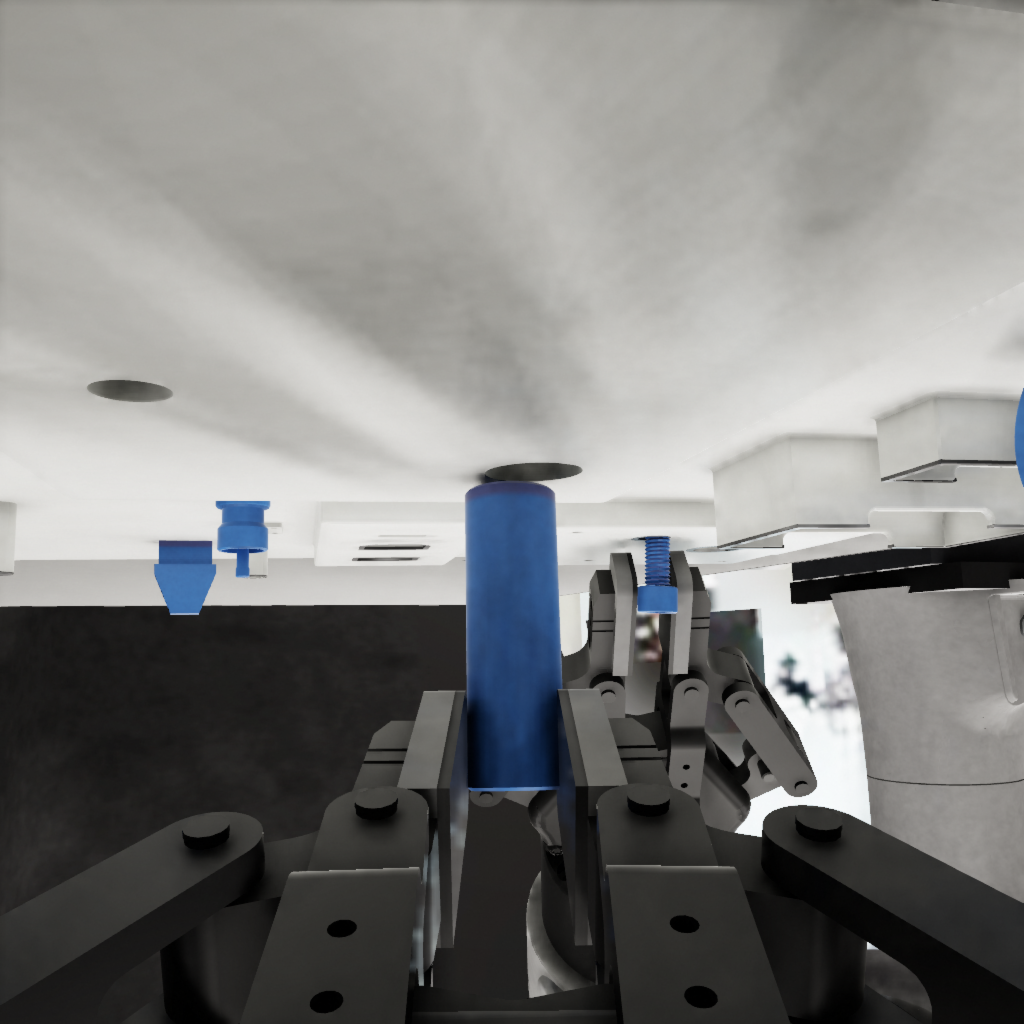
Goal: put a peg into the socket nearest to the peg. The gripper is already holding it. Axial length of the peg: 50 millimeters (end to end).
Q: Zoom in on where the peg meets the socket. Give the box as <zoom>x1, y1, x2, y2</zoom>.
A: <zoom>180, 340, 620, 780</zoom>
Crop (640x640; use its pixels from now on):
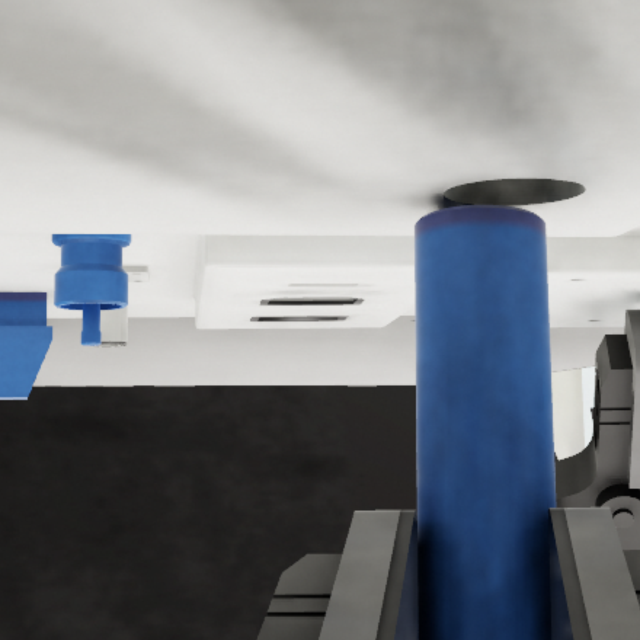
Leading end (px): [480, 222]
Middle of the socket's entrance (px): [514, 193]
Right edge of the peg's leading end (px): [546, 221]
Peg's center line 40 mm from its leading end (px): [486, 560]
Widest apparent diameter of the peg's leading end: 132 px
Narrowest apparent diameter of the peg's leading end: 37 px
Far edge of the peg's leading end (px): [481, 240]
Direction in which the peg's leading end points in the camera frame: [-0.02, -0.97, 0.26]
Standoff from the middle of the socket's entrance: 3 mm
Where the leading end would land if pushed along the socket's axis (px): [479, 199]
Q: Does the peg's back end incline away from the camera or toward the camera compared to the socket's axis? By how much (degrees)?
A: Toward, 6°
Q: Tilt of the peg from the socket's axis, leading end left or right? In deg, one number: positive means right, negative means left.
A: 1
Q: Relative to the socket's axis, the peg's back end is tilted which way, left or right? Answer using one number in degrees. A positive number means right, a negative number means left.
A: -1
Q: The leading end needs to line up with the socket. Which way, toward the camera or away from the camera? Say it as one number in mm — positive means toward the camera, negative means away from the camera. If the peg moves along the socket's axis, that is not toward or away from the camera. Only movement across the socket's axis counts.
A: 3
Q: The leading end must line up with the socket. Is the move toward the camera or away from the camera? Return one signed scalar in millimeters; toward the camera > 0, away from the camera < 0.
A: 3
